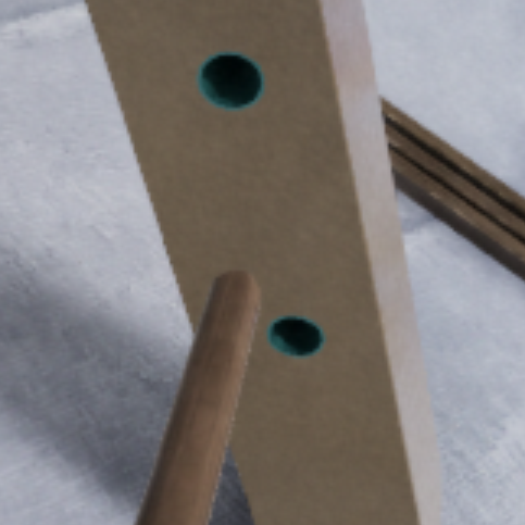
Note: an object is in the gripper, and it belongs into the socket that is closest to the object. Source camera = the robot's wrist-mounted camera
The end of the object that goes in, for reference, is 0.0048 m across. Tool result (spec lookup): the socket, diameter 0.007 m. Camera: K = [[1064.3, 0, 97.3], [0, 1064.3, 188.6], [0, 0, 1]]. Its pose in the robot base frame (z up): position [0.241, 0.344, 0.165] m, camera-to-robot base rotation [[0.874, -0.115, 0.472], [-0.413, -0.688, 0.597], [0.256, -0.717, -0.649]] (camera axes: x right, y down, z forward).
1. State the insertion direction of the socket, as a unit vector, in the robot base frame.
[0.65, 0.76, 0.00]

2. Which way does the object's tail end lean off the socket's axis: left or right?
left

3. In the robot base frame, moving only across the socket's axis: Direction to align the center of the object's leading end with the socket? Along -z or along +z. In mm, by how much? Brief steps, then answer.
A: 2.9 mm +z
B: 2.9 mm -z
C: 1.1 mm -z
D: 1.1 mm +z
Move right ≈ -5.8 mm, along [0.76, -0.64, 0.14]
Move farther from the camera ≈ 2.1 mm, along [0.11, -0.09, -0.99]
z: -5.8 × 0.14 + 2.1 × -0.99 = -2.9 mm
Final answer: B

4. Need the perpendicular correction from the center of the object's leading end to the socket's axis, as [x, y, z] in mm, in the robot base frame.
[-4.1, 3.5, -2.9]

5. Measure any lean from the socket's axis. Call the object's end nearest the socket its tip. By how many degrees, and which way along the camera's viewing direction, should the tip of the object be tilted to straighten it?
3° toward the camera

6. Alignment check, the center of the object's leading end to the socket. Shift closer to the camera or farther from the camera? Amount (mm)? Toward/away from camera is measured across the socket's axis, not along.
farther, 2.1 mm

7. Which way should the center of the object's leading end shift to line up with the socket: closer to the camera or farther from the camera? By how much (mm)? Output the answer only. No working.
farther, 2.1 mm
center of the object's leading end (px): (238, 283)
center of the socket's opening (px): (230, 81)
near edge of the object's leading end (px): (243, 264)
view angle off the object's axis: 40 degrees
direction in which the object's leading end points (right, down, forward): [0.28, -0.55, 0.79]
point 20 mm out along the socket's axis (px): (199, 185)
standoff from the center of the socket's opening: 34.8 mm
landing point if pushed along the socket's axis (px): (284, 78)
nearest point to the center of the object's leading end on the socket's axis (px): (170, 283)
